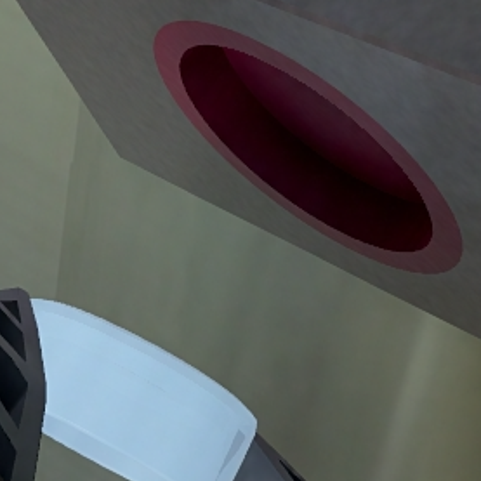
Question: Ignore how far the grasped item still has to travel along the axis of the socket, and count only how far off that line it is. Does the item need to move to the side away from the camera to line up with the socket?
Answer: No

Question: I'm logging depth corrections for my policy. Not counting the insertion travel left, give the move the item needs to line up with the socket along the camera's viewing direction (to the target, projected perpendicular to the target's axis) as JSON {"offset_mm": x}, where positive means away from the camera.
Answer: {"offset_mm": -16.3}

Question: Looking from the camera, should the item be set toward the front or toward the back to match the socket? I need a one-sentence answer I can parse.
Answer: It should be set toward the front.

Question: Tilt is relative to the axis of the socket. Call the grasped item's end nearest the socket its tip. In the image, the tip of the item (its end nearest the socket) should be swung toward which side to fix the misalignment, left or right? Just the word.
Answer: right

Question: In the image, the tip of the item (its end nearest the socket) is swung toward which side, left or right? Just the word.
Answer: left

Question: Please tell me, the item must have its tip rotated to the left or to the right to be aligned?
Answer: To the right.

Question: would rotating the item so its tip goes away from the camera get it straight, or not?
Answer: yes

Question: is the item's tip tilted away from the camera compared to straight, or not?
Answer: no

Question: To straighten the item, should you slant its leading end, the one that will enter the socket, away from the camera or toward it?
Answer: away
